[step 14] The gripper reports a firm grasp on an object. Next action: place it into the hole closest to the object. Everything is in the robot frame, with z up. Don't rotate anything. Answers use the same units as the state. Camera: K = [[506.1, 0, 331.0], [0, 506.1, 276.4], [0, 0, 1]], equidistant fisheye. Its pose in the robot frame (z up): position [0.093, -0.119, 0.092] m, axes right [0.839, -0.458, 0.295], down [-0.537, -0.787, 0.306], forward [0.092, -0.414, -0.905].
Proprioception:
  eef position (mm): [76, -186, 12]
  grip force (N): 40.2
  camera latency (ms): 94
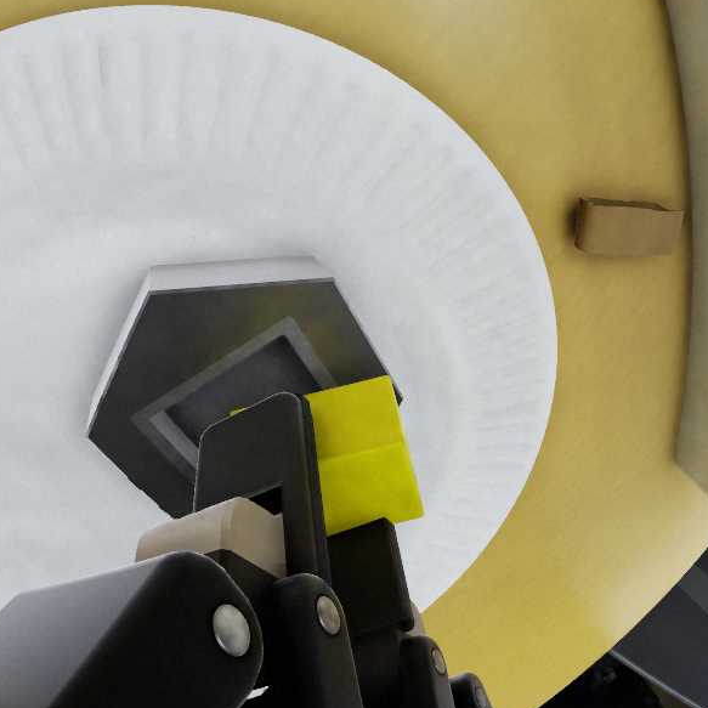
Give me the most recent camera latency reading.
94 ms
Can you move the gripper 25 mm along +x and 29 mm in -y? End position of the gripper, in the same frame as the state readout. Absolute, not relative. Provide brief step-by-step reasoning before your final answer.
Now at [76, -186, 12]
Move by [25, -29, 0]
x: 76 + 25 = 101
y: -186 - 29 = -215
z: 12 + 0 = 12
Answer: [101, -215, 12]
